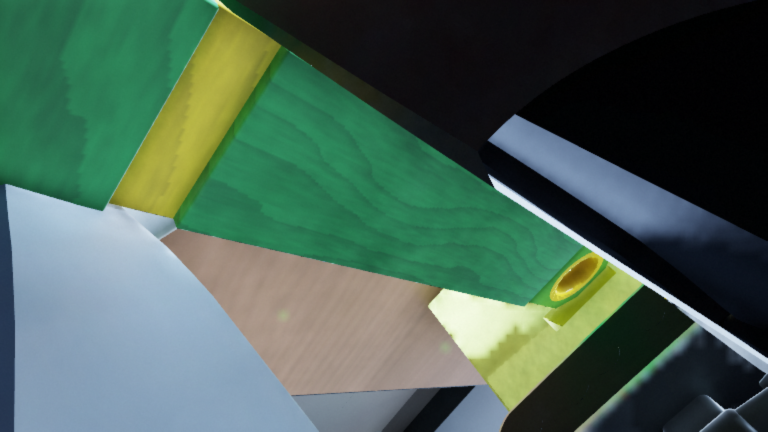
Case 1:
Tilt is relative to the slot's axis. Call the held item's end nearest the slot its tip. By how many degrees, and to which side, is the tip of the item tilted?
3° to the right
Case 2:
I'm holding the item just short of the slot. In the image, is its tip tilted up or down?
Up
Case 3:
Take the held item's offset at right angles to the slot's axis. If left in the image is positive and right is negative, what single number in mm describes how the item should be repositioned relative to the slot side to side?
+4 mm
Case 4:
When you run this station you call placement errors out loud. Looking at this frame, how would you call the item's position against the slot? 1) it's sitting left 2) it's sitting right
2
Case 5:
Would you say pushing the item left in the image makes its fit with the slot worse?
No
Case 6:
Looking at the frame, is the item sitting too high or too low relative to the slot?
Too high
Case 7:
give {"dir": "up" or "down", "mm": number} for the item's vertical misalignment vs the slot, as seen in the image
{"dir": "up", "mm": 5}
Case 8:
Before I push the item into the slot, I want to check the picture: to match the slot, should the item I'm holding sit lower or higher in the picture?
lower
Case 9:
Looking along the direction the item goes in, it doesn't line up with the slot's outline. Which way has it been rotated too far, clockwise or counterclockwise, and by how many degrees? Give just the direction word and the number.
clockwise 2
